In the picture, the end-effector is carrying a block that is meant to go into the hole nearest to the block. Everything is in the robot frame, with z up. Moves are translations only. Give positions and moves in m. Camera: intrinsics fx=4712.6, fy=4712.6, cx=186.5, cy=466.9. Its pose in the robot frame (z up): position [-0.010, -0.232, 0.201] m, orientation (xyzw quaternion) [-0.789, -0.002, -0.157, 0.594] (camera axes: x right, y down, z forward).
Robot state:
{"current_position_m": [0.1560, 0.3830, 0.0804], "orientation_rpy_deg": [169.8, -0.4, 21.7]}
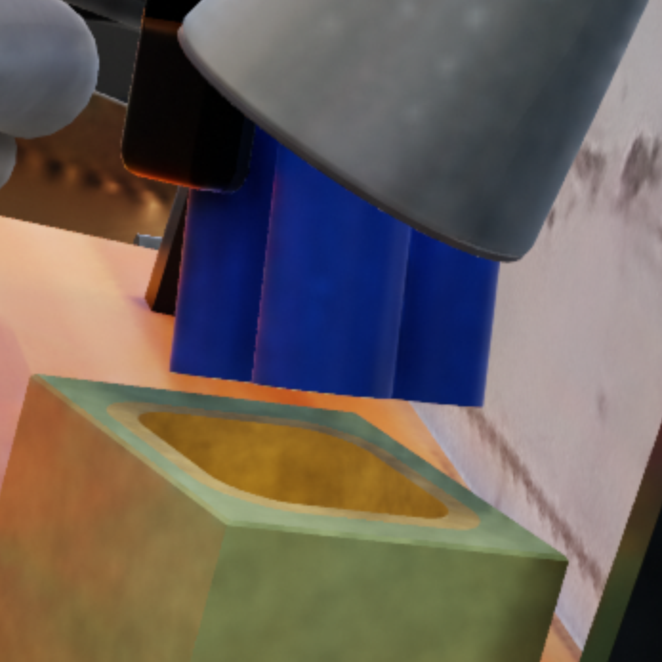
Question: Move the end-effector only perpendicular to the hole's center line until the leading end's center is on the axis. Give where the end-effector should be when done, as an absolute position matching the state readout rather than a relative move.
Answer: [0.1548, 0.3849, 0.0804]
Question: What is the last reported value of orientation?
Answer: [169.8, -0.4, 21.7]
